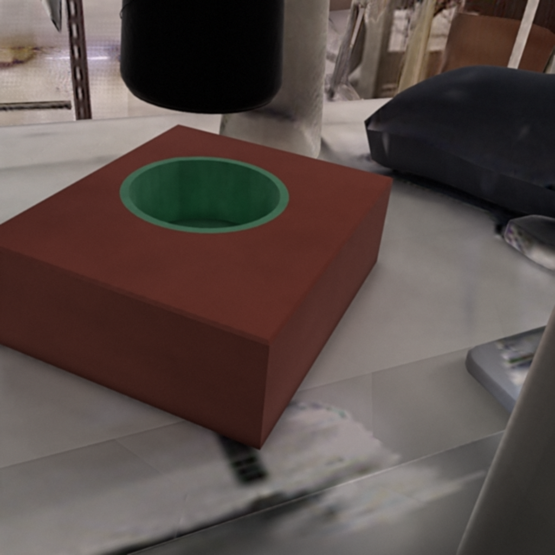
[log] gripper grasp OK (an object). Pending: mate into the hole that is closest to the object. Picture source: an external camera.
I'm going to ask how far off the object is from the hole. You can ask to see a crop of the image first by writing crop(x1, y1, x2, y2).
crop(50, 0, 360, 310)
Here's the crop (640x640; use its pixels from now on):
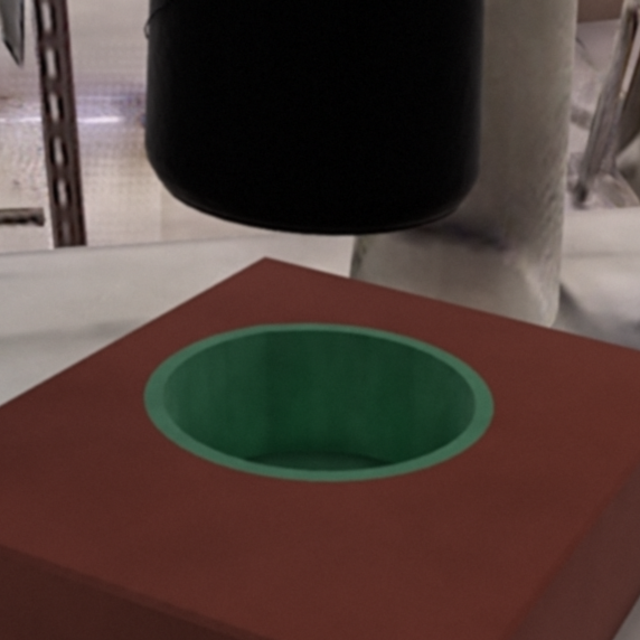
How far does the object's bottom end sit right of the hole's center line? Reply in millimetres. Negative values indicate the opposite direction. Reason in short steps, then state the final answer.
Lower end at [314, 184], hole at [320, 393]
Gap along the axis ≈ 31.2 mm
Pushed straight in, it lands at [311, 386]
Its miss has a component of 9.4 px left
Scale that way ≈ 6.61 px/mm
Offset = 9.4 / 6.61 = 1.4 mm
Final answer: -1.4
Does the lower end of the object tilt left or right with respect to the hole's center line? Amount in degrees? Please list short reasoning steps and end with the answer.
Lower end at [314, 184]
20 mm back along its center line: [318, 33]
If it were straight, that would be at [316, 33]
The difference has a component of 2.7 px right
At about 7.67 px/mm, that's 2.7 / 7.67 = 0.4 mm
Its tail end leans asin(0.4 / 20) = 1° that way, so its lower end points left
Final answer: left, 1°
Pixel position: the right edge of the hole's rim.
[476, 398]
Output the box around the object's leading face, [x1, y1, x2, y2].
[155, 138, 468, 239]
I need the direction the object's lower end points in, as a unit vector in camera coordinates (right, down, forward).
[-0.10, 0.83, 0.55]
